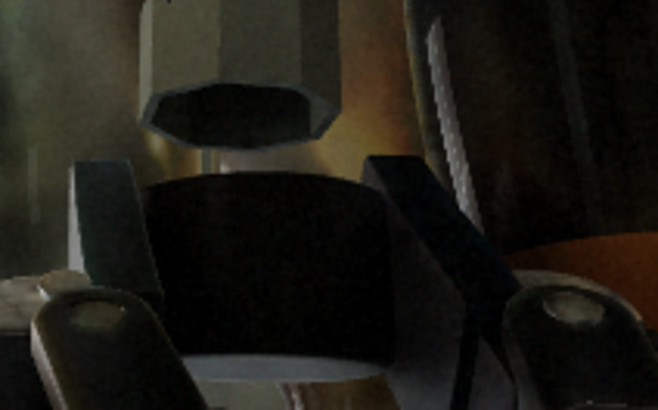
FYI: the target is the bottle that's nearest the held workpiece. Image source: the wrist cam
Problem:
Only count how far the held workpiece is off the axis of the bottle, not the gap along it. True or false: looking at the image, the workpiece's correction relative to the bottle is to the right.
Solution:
False
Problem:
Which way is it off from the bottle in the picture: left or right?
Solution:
Right
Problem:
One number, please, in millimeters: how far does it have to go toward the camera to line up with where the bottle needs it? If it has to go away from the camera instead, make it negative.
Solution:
-4 mm
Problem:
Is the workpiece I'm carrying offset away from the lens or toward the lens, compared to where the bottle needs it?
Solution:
It's offset toward the lens.
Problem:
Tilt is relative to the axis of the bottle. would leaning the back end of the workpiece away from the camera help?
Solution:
no
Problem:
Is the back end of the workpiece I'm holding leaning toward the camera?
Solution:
No.
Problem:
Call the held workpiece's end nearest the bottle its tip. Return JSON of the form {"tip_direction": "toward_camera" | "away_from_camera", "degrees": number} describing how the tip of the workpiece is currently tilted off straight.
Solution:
{"tip_direction": "toward_camera", "degrees": 6}
